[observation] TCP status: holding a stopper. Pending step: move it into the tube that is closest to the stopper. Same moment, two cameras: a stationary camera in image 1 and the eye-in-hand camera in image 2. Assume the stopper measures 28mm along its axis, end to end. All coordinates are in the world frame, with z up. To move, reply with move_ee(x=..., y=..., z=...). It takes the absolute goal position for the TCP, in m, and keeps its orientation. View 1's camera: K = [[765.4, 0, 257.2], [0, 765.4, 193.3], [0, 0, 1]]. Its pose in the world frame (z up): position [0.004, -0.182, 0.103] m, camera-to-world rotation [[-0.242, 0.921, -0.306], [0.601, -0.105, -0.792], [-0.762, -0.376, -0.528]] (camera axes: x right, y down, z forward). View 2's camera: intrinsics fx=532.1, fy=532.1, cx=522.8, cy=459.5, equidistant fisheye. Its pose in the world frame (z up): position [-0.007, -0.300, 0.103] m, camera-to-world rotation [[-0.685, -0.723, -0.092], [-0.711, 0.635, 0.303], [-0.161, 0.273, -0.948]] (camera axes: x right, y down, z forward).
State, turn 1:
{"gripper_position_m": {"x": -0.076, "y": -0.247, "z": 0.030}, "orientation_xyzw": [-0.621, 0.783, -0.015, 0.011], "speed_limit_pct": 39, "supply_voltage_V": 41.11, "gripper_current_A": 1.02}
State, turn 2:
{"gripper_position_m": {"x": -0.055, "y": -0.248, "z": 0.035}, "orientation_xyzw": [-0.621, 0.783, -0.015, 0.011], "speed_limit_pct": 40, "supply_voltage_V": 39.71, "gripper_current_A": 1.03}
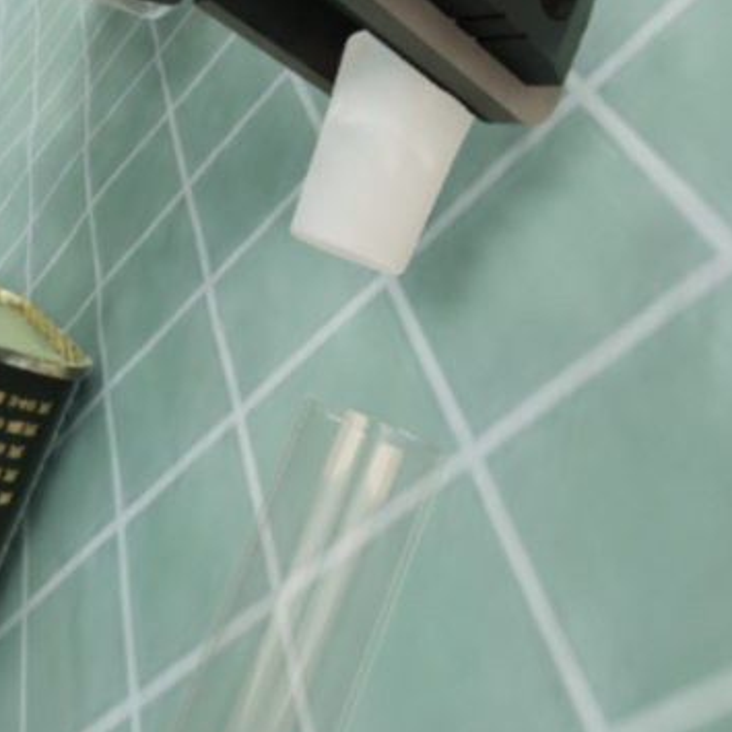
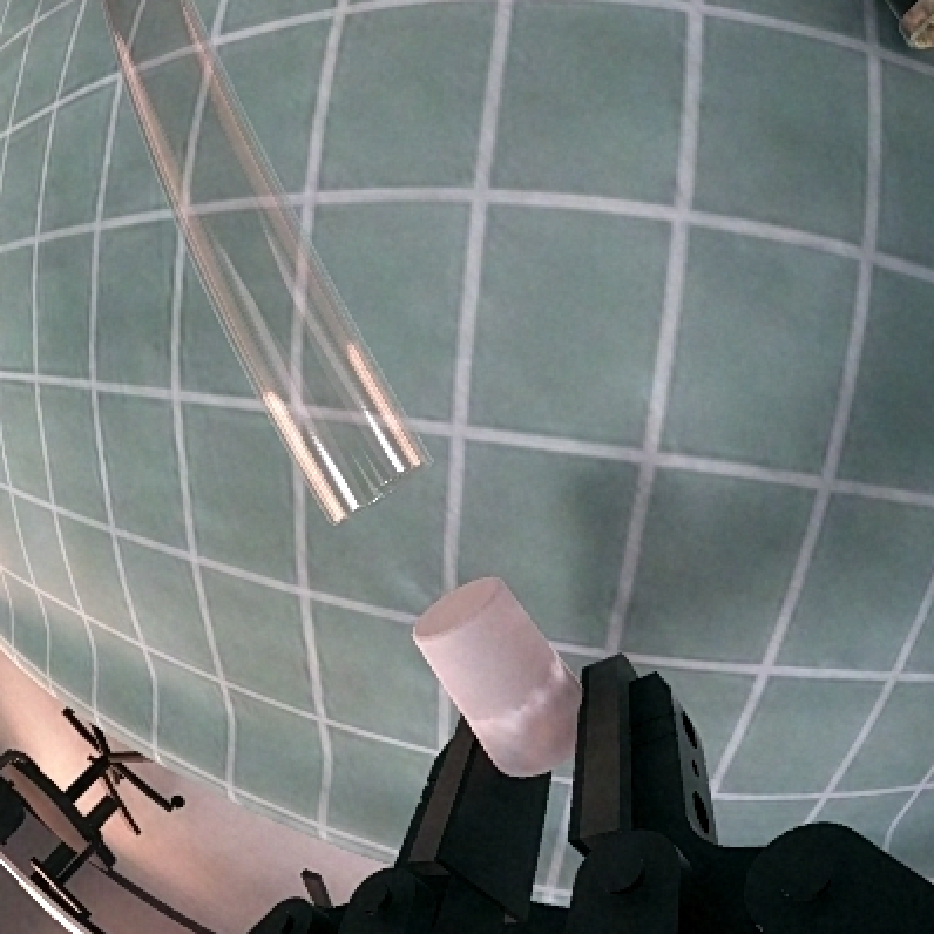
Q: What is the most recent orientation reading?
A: [-0.621, 0.783, -0.015, 0.011]

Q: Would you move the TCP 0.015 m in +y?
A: move_ee(x=-0.055, y=-0.233, z=0.035)

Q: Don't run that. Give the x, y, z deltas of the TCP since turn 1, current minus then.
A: {"x": 0.021, "y": -0.001, "z": 0.005}
